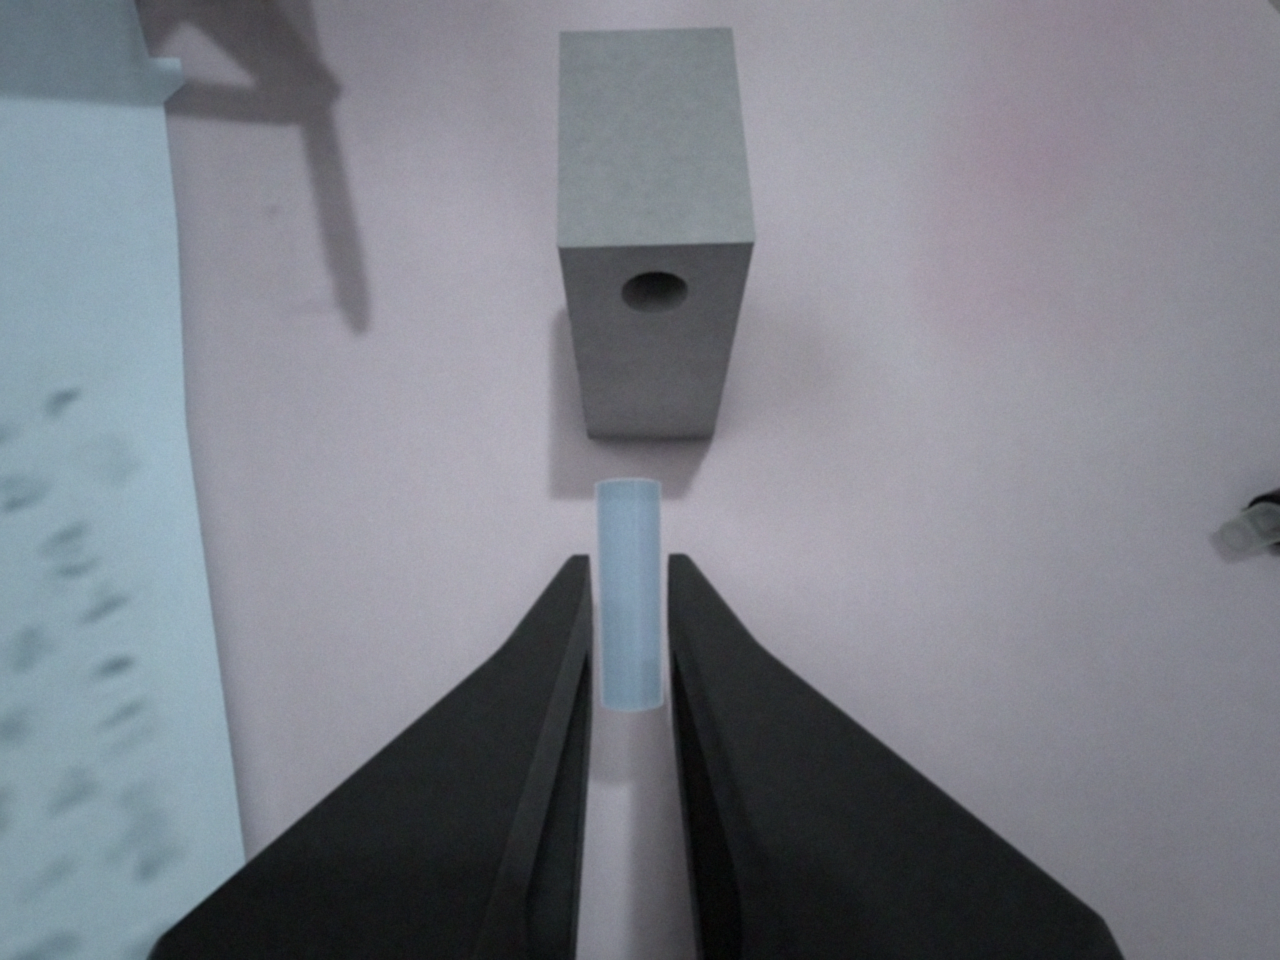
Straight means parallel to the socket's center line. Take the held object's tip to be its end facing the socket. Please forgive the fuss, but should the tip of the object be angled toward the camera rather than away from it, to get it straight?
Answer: No
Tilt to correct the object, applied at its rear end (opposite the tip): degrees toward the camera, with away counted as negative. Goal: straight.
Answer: 17°
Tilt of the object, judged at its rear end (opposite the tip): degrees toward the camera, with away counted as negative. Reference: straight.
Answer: -17°
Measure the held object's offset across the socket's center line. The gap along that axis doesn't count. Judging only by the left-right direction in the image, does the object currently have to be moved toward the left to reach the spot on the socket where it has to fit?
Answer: No
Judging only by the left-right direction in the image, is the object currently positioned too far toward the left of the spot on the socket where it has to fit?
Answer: Yes
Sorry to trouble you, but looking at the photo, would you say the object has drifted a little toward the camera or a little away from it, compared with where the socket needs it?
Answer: away
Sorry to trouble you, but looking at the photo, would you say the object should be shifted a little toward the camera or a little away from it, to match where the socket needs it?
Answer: toward
